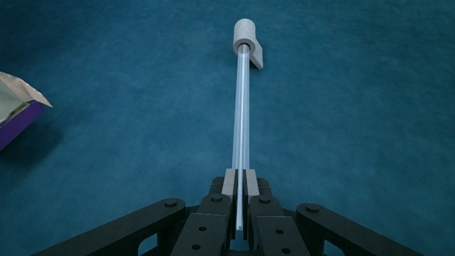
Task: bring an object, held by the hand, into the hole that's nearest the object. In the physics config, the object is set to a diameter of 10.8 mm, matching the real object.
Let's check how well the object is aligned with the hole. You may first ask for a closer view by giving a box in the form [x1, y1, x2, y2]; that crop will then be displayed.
[190, 0, 290, 100]
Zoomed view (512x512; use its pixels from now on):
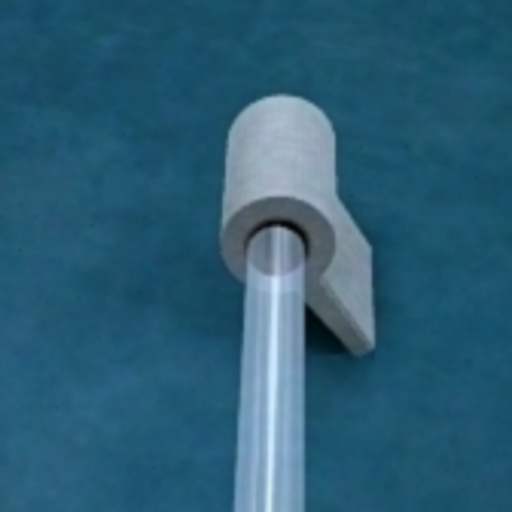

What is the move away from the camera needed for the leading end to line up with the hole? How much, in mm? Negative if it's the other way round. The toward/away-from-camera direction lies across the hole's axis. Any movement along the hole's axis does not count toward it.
-1.1

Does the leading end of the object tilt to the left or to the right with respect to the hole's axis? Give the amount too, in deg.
0°

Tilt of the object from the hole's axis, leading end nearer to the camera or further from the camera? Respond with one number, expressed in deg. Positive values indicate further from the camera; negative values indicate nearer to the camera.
5

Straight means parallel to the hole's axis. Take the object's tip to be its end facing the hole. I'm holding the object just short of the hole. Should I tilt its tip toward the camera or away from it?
Toward the camera.
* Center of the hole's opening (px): (278, 246)
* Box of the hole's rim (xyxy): [248, 220, 308, 271]
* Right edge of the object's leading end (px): (304, 252)
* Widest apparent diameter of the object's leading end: 57 px
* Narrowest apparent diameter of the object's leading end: 50 px
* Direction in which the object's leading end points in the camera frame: [0.06, -0.73, 0.68]
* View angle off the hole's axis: 35°
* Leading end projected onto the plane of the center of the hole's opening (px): (276, 250)
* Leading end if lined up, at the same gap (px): (278, 247)
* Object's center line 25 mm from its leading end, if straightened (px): (273, 334)
